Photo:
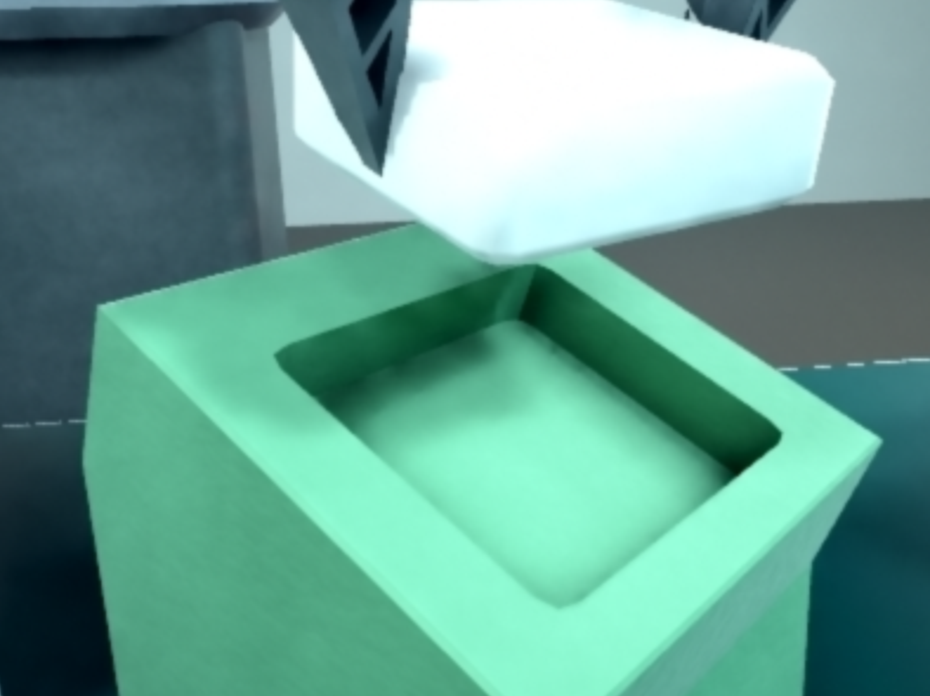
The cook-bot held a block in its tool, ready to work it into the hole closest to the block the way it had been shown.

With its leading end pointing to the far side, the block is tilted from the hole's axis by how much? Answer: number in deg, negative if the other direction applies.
-4
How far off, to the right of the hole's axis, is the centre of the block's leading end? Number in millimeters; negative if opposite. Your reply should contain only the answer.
-10.0
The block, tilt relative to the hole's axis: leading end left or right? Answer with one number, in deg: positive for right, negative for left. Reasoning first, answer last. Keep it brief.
Leading end at x=548, y=176
20 mm back along its center line: x=562, y=38
If it were straight, that would be at x=590, y=47
The difference has a component of 30.4 px left
At about 7.31 px/mm, that's 30.4 / 7.31 = 4.2 mm
Its back end leans asin(4.2 / 20) = 12° that way, so its leading end points right
So: 12
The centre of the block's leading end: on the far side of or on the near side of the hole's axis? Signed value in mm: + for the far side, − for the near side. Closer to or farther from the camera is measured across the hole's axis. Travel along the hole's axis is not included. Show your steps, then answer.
Leading end at x=548, y=176, hole at x=544, y=396
Gap along the axis ≈ 28.6 mm
Pushed straight in, it lands at x=496, y=334
Its miss has a component of 42.5 px to the far side
Scale that way ≈ 3.65 px/mm
Offset = 42.5 / 3.65 = 11.6 mm
So: 11.6
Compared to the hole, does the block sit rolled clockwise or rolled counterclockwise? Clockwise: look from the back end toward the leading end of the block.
Clockwise
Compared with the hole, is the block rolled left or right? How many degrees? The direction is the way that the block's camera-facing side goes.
14° left
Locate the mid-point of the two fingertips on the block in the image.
x=553, y=147
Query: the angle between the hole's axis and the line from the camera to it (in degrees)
55
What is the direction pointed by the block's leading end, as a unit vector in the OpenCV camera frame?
[-0.09, 0.92, 0.39]
